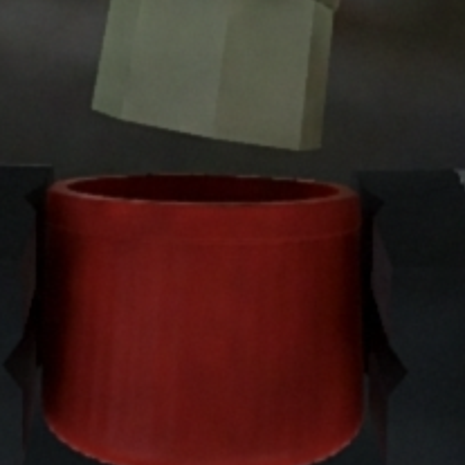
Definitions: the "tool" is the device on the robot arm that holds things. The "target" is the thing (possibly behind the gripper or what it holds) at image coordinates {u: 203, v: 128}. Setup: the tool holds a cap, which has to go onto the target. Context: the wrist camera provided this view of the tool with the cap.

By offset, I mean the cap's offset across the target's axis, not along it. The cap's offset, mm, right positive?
0.7 mm
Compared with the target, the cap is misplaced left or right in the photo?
Right
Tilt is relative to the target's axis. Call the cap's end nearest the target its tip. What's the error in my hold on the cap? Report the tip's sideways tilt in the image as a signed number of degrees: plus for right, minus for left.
-9°
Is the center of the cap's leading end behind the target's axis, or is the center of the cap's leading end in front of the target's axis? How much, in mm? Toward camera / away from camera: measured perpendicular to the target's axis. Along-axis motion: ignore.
Can't tell exactly from this view: somewhere between 23.0 mm in front and 5.0 mm in front. I'd look again from closer, or from another side.
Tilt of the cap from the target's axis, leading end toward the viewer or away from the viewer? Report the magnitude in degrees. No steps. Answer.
1 deg away
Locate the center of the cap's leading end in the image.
(202, 186)
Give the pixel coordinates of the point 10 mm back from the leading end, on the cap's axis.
(202, 304)
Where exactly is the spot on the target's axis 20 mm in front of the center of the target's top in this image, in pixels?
(173, 336)
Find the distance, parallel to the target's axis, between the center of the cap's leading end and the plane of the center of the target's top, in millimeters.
4.8 mm
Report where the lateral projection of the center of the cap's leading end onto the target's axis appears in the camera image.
(196, 175)
